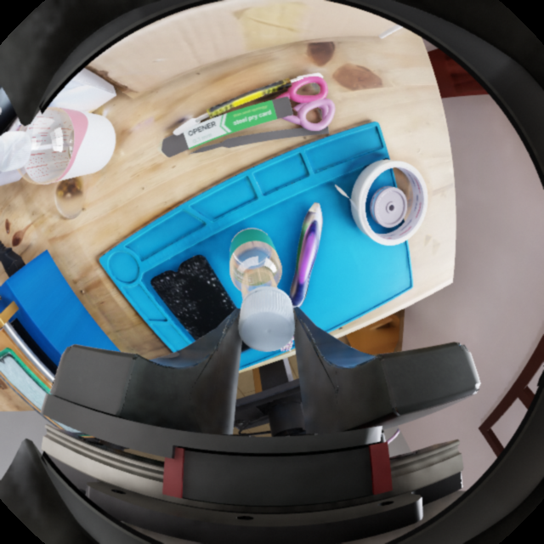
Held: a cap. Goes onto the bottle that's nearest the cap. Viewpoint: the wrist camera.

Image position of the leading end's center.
(266, 308)
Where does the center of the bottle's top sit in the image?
(261, 297)
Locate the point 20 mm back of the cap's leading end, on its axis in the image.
(266, 328)
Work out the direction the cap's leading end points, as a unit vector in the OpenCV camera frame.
[-0.01, -0.43, 0.90]
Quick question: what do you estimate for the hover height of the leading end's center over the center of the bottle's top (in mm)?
20.8 mm
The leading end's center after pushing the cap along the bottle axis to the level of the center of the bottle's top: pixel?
(263, 291)
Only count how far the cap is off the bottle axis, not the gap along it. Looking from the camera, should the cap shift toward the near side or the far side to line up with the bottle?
Far side
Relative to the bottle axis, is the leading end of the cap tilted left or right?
Right
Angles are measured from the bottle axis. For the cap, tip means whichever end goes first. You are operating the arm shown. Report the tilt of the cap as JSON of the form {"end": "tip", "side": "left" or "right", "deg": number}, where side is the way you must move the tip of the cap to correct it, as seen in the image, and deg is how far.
{"end": "tip", "side": "left", "deg": 8}
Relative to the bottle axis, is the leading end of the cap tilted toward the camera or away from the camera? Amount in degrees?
Away, 3°
